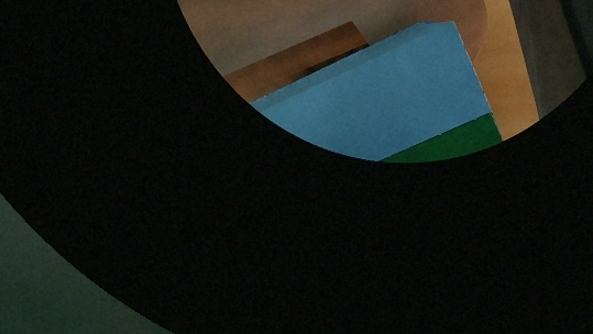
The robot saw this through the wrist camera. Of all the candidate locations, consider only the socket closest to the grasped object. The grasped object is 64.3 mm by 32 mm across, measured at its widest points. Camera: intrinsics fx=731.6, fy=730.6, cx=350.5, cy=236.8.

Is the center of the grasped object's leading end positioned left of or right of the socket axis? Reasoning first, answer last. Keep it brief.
Leading end at (315, 113), socket at (232, 114)
Gap along the axis ≈ 6.8 mm
Pushed straight in, it lands at (306, 84)
Its miss has a component of 79.8 px right
Scale that way ≈ 4.82 px/mm
Offset = 79.8 / 4.82 = 16.6 mm
So: right
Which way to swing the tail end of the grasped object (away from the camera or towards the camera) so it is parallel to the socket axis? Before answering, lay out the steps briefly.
Leading end at (315, 113)
10 mm back along its center line: (328, 155)
If it were straight, that would be at (328, 158)
The difference has a component of 2.8 px towards the camera
At about 1.65 px/mm, that's 2.8 / 1.65 = 1.7 mm
Its tail end leans asin(1.7 / 10) = 10° that way, so its leading end points away from the camera
So: away
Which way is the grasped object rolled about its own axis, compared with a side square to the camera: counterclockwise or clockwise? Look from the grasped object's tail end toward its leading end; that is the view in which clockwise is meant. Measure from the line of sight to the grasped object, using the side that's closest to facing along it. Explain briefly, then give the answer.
Across its leading end, its midline runs from (190, 171) to (452, 50)
Square to the camera, that would run from (175, 157) to (455, 70)
So it's rolled about 14° counterclockwise
So: counterclockwise
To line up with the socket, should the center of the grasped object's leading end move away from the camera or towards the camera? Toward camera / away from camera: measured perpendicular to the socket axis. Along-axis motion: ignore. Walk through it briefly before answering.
Leading end at (315, 113), socket at (232, 114)
Gap along the axis ≈ 6.8 mm
Pushed straight in, it lands at (306, 84)
Its miss has a component of 9.6 px towards the camera
Scale that way ≈ 2.02 px/mm
Offset = 9.6 / 2.02 = 4.8 mm
So: away
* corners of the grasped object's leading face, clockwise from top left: (153, 146), (435, 11), (466, 83), (222, 192)
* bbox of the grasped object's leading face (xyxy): [153, 11, 466, 192]
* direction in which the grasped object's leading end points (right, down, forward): [-0.27, -0.89, 0.38]
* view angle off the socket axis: 66°
